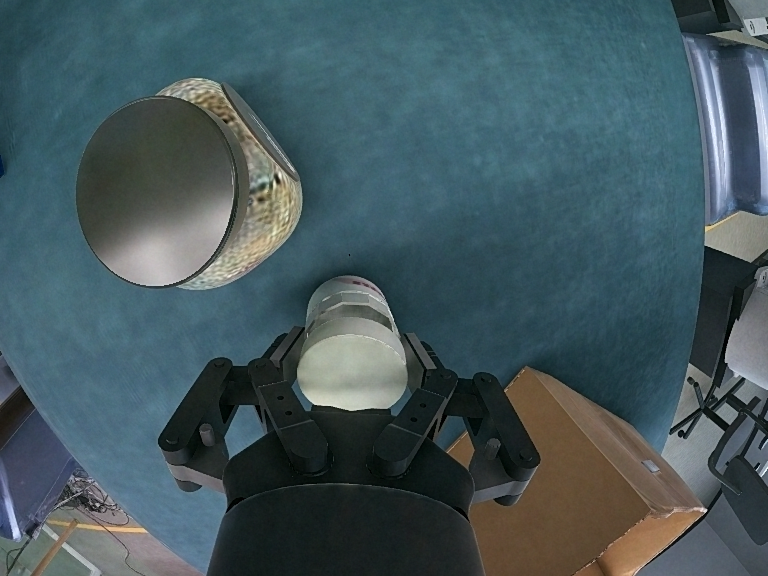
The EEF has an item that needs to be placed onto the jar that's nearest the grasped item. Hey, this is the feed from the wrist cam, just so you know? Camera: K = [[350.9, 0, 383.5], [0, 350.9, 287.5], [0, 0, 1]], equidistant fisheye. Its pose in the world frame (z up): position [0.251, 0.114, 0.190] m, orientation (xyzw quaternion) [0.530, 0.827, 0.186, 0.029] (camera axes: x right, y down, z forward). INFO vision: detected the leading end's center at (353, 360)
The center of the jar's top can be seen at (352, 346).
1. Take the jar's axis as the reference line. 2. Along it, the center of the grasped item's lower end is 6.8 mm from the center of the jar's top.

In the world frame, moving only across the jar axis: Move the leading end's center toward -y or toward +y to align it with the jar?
-y
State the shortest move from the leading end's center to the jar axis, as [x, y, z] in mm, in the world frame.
[-4.0, -1.7, 0.0]
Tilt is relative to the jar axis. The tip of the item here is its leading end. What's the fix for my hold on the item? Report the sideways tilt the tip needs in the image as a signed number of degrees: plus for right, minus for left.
-7°
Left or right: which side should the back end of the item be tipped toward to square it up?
Right
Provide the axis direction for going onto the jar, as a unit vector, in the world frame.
[0.00, 0.00, -1.00]
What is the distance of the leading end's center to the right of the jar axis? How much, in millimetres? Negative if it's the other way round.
-1
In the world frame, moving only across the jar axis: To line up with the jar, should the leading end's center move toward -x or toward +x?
-x
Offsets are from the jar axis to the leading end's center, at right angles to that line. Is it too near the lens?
No
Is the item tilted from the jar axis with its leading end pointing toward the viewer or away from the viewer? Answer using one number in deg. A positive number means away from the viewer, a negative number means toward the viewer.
-7
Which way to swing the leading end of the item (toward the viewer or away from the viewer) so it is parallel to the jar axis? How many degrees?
Away, 7°
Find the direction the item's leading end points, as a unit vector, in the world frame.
[-0.17, 0.04, -0.99]
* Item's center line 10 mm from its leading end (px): (352, 372)
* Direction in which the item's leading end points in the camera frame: [-0.04, -0.46, 0.89]
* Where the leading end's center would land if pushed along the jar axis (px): (352, 353)
